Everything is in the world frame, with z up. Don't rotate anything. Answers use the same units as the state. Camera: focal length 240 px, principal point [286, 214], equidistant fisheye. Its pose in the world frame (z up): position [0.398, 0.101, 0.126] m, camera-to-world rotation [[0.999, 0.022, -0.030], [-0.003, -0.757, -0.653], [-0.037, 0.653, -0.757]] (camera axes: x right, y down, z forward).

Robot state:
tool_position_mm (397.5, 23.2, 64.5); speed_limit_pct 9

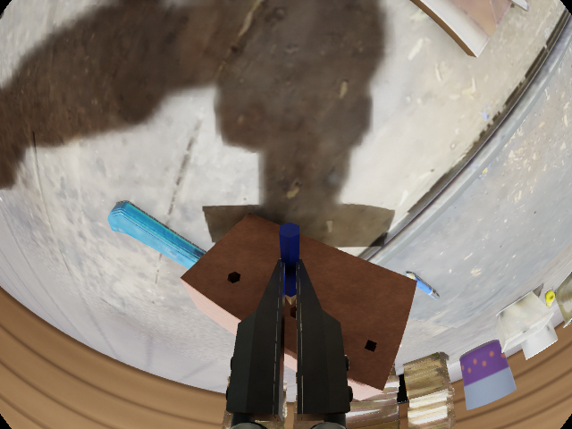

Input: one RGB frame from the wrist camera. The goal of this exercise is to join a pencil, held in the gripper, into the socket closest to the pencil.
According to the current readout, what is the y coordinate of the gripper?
23.2
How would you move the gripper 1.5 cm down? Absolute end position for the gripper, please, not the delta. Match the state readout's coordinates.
(397.5, 23.2, 49.5)
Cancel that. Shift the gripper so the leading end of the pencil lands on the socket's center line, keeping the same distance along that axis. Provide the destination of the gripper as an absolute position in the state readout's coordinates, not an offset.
(401.0, 23.2, 62.4)
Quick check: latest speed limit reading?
9%
